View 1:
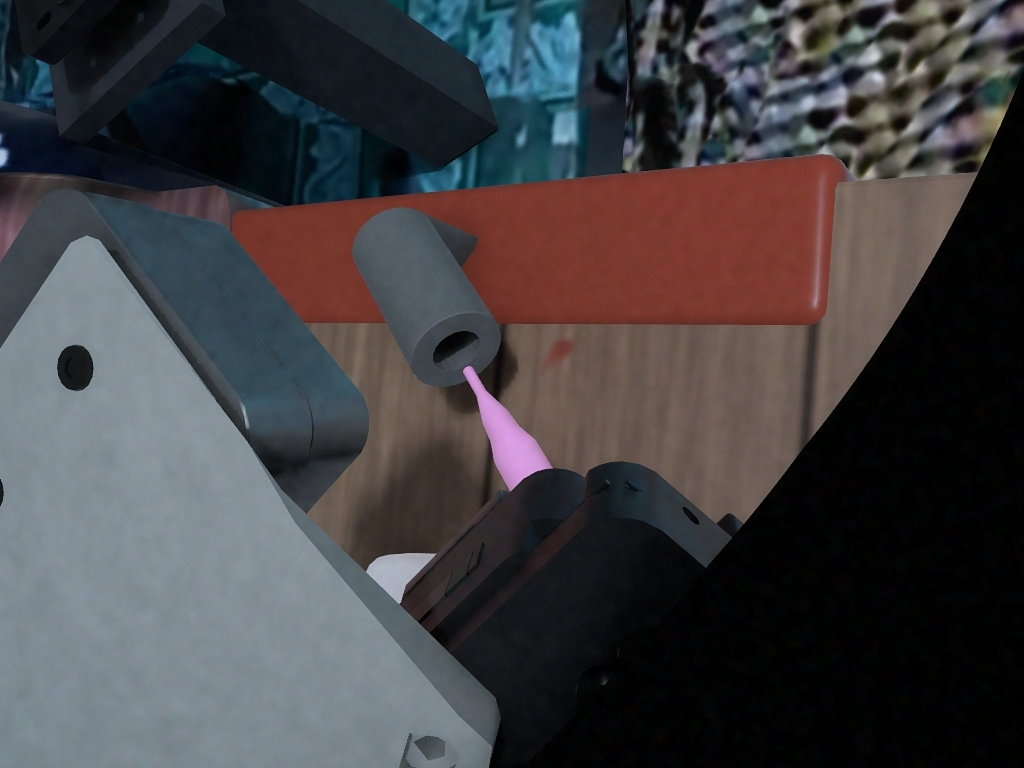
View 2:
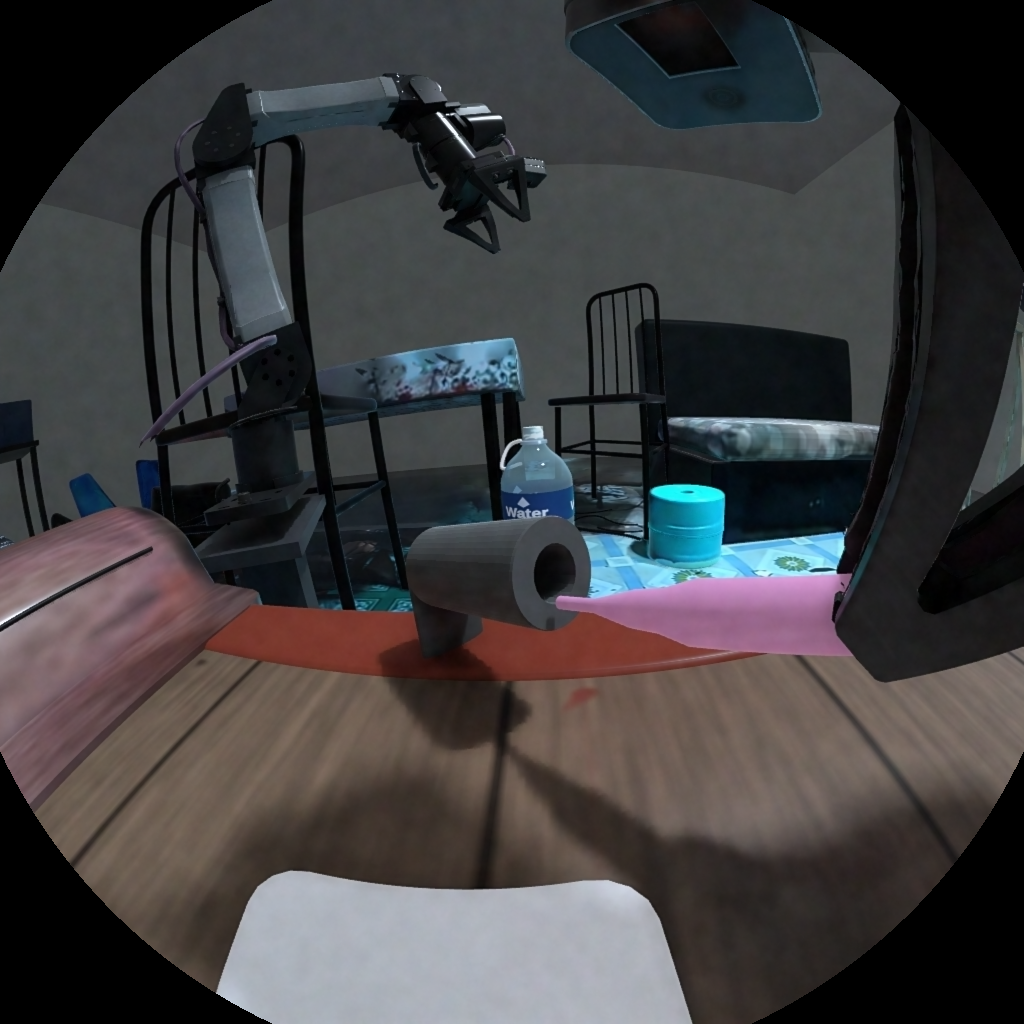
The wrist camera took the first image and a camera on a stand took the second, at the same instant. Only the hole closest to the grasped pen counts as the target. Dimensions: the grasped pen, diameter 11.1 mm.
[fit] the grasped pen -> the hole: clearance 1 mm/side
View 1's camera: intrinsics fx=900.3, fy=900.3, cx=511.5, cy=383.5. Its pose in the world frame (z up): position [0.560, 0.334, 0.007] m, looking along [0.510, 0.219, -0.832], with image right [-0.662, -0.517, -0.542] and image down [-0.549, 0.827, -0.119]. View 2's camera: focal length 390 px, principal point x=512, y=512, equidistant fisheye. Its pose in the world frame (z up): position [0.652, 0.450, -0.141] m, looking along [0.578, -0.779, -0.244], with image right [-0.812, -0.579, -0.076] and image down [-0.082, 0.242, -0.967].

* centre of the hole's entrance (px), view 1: x=457, y=351
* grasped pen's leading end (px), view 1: x=468, y=370
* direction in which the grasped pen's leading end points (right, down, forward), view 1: [-0.41, -0.66, 0.63]
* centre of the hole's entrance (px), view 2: x=555, y=573
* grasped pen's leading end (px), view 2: x=560, y=602
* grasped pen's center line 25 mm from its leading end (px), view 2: x=668, y=610
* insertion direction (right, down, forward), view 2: [-0.65, 0.08, 0.76]
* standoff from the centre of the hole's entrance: 2.3 mm
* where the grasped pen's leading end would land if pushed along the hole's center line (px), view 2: x=552, y=601
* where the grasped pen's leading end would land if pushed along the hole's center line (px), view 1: x=464, y=364
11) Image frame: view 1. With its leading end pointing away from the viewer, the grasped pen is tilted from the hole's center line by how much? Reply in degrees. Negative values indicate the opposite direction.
1
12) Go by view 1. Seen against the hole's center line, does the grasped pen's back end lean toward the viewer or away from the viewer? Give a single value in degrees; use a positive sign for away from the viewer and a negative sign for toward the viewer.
-1
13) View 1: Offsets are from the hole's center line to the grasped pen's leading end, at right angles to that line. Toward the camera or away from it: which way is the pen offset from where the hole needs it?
Away
